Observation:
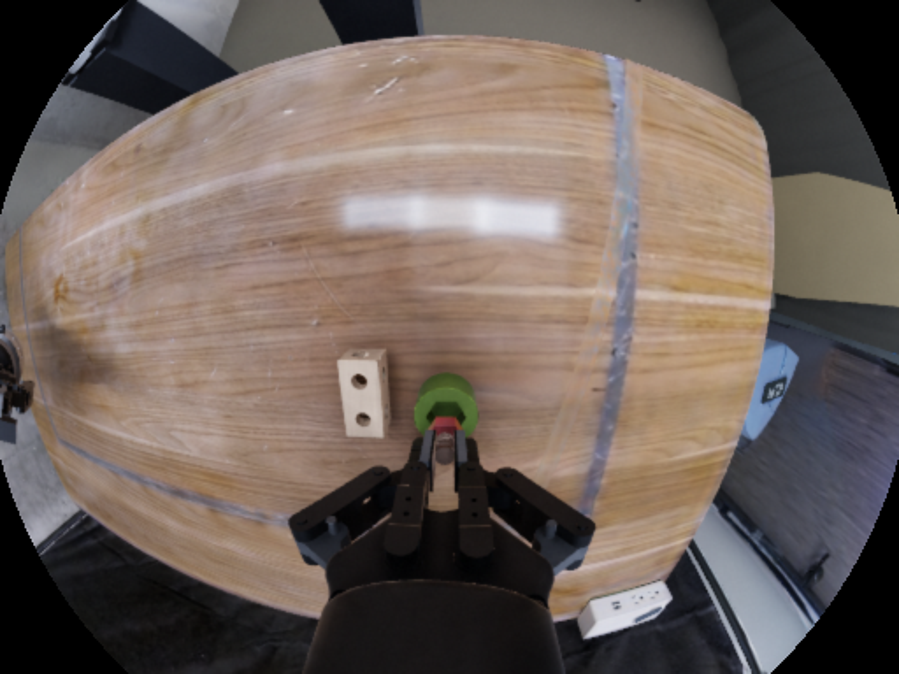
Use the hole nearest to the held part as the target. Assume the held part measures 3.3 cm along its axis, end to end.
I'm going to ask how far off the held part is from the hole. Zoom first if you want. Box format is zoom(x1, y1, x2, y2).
zoom(370, 340, 550, 520)
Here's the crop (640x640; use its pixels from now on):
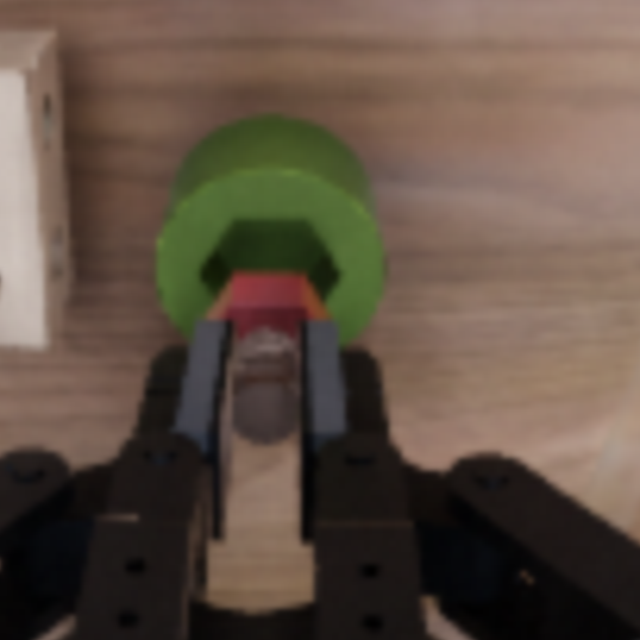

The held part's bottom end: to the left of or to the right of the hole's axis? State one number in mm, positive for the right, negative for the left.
0

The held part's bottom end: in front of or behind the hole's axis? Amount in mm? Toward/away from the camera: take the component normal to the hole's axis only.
Behind, 6 mm
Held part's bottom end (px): [268, 322]
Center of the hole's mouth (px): [270, 275]
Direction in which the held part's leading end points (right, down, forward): [0.01, -0.25, 0.97]

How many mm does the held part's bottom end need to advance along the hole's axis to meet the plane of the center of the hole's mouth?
Can't tell exactly from this far: about 0 to 20 mm. A closer look would settle it.
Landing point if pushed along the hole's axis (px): [269, 303]
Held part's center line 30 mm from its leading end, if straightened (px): [267, 410]
